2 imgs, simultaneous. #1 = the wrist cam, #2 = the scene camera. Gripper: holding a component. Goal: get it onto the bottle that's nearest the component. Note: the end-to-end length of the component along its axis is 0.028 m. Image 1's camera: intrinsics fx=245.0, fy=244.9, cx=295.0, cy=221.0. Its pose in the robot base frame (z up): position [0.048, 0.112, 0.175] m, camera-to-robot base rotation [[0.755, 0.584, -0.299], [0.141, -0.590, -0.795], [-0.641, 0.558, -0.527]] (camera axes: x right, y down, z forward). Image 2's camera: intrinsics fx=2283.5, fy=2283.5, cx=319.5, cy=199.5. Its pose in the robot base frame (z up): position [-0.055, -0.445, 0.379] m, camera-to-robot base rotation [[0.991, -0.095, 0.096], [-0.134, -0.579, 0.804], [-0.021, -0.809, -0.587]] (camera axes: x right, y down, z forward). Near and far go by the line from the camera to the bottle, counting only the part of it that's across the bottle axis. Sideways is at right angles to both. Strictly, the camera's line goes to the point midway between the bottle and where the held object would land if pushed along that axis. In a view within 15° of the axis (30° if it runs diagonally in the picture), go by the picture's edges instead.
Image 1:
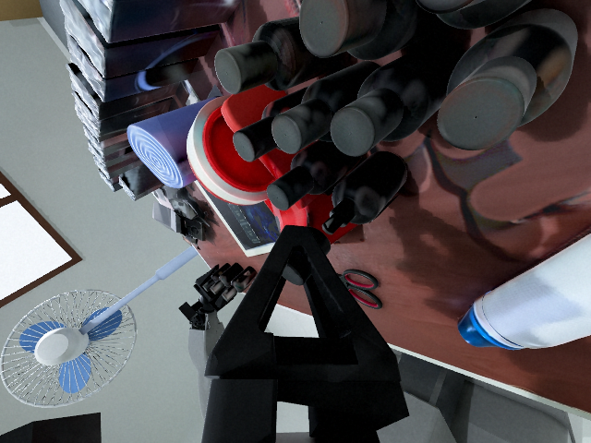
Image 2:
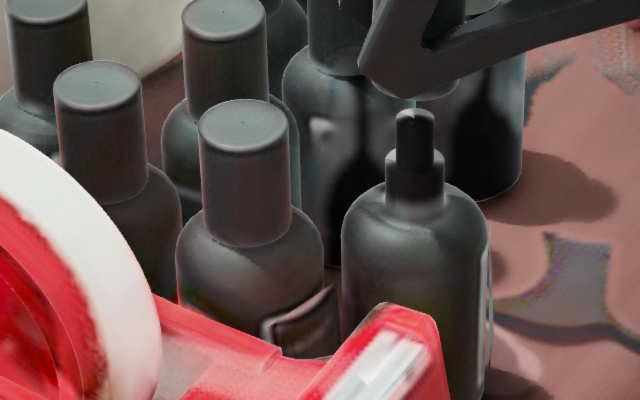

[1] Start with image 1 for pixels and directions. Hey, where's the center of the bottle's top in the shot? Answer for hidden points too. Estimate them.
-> [327, 229]
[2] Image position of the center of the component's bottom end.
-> [316, 239]
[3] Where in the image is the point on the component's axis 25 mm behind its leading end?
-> [291, 268]
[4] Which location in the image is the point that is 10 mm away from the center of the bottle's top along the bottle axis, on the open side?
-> [318, 238]
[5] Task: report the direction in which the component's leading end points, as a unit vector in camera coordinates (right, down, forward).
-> [0.59, -0.59, 0.55]
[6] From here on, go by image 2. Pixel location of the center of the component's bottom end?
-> [414, 77]
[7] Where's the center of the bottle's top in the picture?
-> [415, 118]
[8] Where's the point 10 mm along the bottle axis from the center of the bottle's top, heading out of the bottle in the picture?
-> [415, 82]
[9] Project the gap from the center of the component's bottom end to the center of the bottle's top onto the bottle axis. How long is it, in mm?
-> 12 mm
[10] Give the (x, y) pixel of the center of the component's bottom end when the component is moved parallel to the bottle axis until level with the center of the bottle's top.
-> [413, 119]
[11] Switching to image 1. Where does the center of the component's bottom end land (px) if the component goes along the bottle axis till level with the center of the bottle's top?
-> [327, 229]
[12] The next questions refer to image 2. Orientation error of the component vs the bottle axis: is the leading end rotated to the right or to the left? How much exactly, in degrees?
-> left, 3 deg
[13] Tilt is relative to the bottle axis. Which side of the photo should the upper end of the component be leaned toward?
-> The left.
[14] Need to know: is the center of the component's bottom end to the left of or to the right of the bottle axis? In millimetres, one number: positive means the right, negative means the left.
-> 0
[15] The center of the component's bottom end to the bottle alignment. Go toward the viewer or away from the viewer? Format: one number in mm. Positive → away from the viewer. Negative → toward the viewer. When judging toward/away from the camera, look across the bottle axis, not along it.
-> 0
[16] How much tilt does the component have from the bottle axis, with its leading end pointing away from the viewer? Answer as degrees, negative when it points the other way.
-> -1
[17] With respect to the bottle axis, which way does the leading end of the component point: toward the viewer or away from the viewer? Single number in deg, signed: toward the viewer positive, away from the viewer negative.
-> 1
